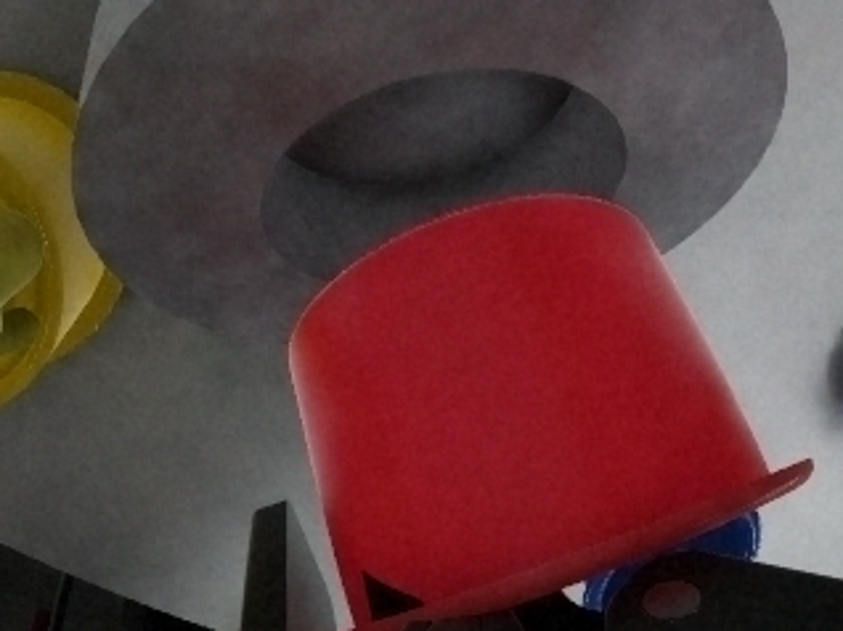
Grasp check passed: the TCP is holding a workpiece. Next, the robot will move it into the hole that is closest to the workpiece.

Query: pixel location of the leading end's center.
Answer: (470, 301)
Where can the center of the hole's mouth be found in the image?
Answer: (448, 202)
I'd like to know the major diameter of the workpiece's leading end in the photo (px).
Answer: 361
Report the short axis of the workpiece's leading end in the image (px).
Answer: 158
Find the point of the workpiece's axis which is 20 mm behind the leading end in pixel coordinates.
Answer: (515, 422)
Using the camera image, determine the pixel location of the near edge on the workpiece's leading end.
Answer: (447, 205)
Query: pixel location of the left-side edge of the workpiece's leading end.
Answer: (303, 362)
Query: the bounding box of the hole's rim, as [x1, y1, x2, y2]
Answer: [262, 68, 626, 290]
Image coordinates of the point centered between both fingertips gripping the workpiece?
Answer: (340, 543)
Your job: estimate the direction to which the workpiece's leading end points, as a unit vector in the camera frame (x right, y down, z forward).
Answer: [-0.31, -0.89, 0.32]
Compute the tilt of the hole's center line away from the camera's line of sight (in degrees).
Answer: 57
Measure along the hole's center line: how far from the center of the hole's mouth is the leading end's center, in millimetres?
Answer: 18 mm
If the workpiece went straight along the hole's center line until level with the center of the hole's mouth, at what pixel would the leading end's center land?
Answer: (447, 204)
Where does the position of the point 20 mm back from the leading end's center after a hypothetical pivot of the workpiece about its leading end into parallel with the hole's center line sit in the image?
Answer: (499, 427)
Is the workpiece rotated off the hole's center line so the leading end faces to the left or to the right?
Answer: Left
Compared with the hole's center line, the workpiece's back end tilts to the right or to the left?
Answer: Right
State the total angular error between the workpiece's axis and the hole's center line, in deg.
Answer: 7
